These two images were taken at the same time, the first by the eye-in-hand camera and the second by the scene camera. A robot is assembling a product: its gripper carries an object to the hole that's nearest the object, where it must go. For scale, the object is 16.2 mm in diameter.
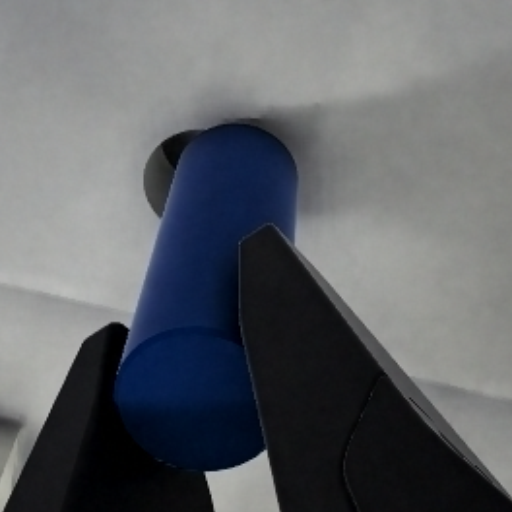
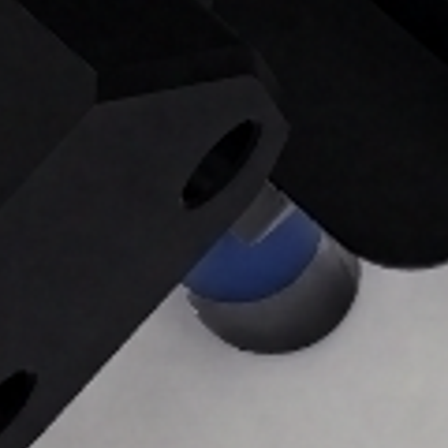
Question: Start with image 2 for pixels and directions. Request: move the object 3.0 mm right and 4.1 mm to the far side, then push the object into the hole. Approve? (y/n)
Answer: No. That move goes the wrong way. Swing the object's back end 5 degrees right, pivoting on its leading end. Shift the object 3.0 mm right and 4.1 mm to the near side. Then guide it straight in.
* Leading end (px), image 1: [237, 178]
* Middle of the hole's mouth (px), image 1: [205, 185]
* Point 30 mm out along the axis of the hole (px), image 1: [172, 320]
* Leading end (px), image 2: [238, 221]
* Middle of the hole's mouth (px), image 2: [271, 267]
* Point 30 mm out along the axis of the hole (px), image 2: [269, 178]
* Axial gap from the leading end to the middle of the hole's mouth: 1.8 mm
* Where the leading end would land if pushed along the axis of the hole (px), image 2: [238, 227]
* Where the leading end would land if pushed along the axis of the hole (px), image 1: [238, 171]
